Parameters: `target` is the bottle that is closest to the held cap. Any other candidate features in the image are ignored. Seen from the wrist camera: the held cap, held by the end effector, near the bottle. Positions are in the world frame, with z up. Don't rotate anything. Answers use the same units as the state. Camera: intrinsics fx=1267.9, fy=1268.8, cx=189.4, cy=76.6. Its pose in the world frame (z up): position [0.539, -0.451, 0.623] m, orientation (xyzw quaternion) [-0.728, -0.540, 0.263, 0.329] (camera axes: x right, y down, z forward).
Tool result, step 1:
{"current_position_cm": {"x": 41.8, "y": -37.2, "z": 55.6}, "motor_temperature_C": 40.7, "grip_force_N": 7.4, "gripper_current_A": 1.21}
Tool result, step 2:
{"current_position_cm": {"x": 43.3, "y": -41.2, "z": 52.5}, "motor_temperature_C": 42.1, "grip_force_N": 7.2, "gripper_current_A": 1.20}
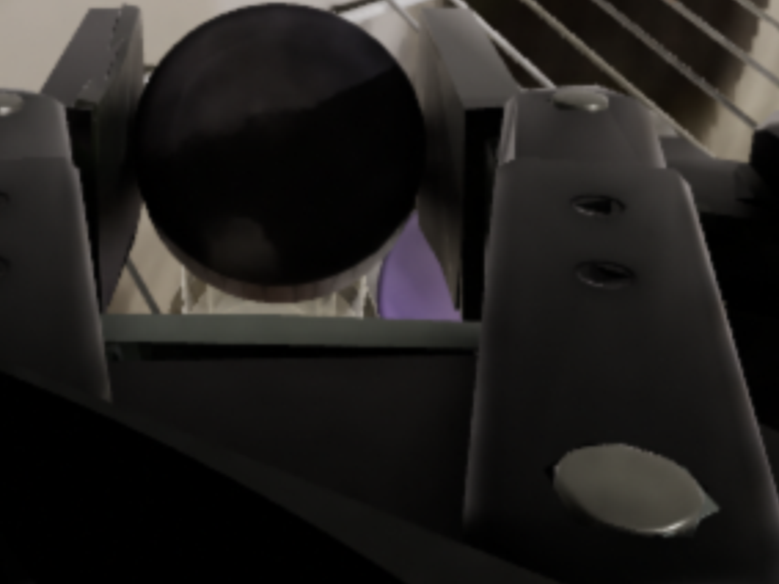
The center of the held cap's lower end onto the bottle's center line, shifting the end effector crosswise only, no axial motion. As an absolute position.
{"x": 42.0, "y": -40.8, "z": 52.5}

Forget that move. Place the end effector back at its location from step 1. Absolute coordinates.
{"x": 41.8, "y": -37.2, "z": 55.6}
